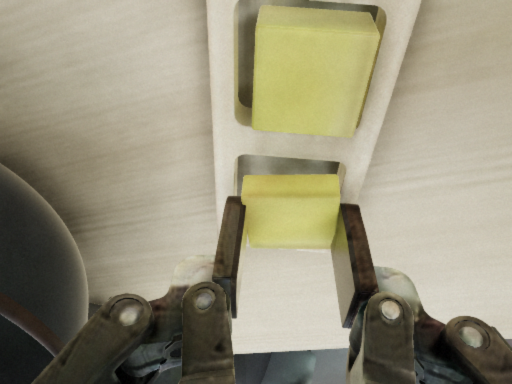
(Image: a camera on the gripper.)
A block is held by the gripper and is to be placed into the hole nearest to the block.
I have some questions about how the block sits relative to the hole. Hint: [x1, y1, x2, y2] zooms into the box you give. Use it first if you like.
[170, 80, 410, 320]
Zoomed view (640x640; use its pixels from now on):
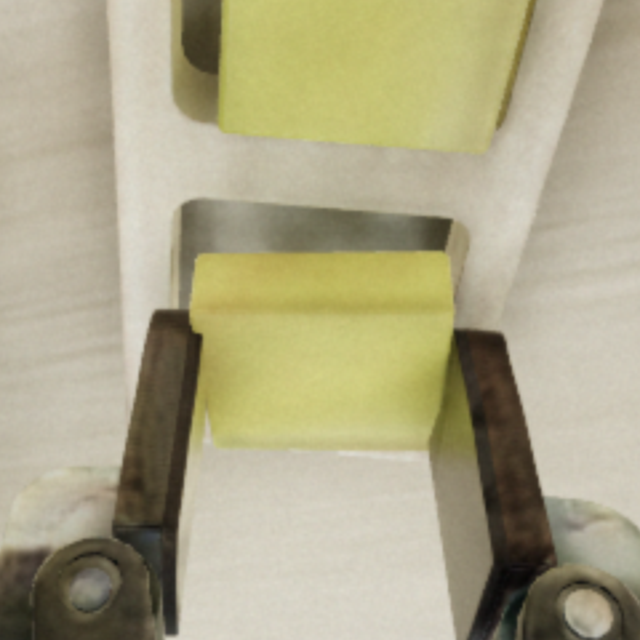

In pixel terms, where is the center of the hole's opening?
x=308, y=316

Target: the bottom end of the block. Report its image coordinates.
x=322, y=326

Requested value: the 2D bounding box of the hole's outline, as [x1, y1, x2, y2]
[169, 196, 476, 417]

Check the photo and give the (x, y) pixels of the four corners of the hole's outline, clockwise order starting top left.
x=170, y=196, x=476, y=220, x=422, y=417, x=169, y=395

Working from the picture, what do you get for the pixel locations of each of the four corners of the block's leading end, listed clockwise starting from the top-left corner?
x=195, y=249, x=449, y=247, x=432, y=392, x=218, y=391

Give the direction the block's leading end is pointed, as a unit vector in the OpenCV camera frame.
[0.07, -0.76, 0.64]

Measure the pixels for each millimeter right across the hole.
7.0

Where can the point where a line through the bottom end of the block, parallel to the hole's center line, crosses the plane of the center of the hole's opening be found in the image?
x=322, y=314

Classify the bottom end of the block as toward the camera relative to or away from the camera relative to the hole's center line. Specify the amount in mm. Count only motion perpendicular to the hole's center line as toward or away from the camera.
toward, 0.5 mm

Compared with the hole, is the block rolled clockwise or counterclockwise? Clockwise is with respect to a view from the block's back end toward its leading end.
counterclockwise

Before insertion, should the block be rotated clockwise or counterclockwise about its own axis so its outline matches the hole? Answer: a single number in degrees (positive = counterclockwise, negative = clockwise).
-7

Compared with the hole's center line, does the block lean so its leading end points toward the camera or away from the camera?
toward

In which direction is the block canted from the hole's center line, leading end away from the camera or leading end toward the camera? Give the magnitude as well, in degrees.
toward, 7 deg

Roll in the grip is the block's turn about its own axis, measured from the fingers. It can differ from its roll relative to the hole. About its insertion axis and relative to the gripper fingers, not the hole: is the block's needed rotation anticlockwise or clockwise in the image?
clockwise

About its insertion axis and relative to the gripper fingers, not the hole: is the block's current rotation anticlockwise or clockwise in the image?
anticlockwise
